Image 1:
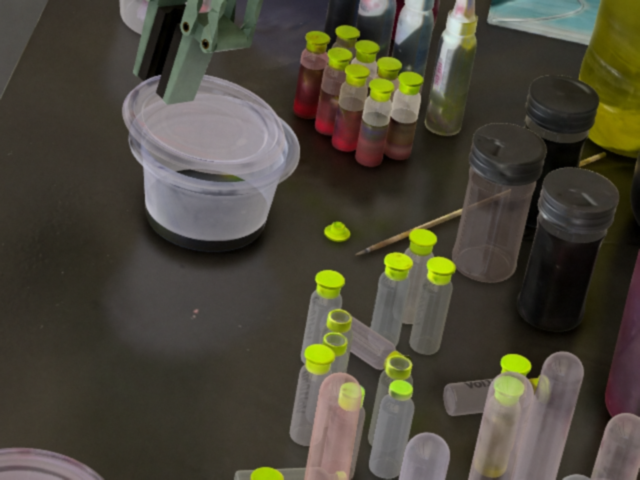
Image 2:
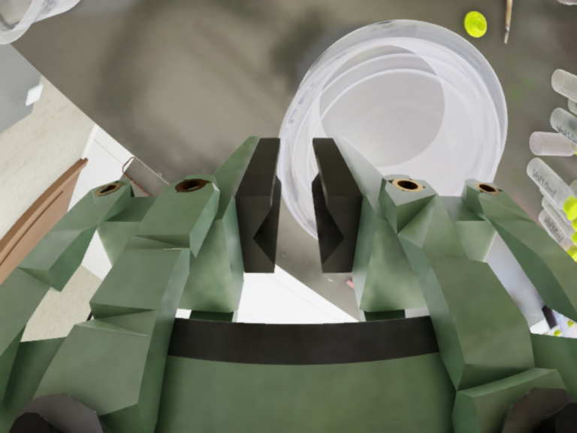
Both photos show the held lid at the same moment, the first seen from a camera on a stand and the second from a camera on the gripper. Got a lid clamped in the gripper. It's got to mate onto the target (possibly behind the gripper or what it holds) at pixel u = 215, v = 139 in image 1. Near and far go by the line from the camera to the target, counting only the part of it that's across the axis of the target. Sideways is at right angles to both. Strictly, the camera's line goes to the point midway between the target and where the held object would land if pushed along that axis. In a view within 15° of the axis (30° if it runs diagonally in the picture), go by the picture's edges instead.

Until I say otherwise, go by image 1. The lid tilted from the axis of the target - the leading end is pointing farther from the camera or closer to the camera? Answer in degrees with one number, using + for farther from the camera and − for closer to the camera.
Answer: 0
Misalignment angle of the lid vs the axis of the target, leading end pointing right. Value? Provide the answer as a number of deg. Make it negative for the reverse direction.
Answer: -6
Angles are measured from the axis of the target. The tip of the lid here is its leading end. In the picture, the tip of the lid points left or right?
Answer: left
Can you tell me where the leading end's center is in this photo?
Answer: (204, 125)
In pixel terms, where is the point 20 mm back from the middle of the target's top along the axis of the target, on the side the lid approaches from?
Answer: (218, 112)
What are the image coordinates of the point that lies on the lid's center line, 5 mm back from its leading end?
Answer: (205, 119)
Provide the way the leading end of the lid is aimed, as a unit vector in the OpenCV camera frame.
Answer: [-0.24, 0.78, 0.58]
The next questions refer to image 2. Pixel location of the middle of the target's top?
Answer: (409, 144)
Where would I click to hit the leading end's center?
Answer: (400, 163)
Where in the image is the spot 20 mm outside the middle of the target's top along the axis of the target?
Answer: (425, 167)
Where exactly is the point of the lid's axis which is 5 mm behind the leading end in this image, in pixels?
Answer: (404, 169)
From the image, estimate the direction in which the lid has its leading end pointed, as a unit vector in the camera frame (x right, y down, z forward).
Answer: [0.00, -0.58, 0.82]
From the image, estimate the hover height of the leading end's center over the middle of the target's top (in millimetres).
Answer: 8.4 mm
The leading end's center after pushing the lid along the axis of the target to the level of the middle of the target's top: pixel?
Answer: (395, 154)
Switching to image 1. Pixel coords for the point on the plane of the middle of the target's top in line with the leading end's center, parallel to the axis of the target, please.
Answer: (202, 137)
